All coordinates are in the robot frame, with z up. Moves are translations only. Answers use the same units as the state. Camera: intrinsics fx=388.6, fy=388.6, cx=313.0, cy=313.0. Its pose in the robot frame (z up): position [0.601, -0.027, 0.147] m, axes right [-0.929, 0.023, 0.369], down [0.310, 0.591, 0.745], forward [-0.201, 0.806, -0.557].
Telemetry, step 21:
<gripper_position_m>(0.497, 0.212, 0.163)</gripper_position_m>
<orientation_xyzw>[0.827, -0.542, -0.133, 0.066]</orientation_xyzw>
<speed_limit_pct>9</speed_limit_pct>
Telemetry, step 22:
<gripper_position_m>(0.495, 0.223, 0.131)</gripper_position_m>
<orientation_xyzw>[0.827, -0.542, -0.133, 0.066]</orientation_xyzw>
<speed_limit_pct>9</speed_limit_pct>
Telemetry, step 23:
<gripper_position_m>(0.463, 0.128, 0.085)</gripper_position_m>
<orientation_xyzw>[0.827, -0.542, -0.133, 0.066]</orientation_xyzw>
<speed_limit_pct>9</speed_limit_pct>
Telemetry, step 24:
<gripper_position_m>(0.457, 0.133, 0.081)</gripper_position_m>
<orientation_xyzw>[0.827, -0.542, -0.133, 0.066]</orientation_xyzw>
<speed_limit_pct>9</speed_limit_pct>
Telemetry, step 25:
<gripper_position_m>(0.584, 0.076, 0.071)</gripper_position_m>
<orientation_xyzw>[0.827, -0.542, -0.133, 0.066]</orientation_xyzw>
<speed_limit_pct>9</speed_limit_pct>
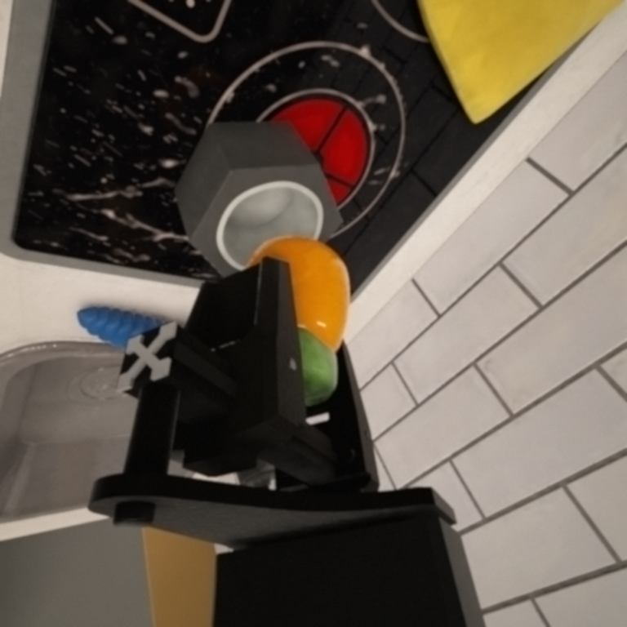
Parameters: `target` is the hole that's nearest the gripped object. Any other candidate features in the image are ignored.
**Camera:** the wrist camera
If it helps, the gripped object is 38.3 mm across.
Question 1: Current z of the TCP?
0.071 m

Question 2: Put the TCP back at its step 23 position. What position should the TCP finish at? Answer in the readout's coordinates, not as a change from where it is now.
(0.463, 0.128, 0.085)

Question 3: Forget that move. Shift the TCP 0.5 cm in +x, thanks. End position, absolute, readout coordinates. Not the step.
(0.589, 0.076, 0.071)

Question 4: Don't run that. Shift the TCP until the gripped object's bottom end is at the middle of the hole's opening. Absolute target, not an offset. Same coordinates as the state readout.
(0.587, 0.079, 0.049)

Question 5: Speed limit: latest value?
9%
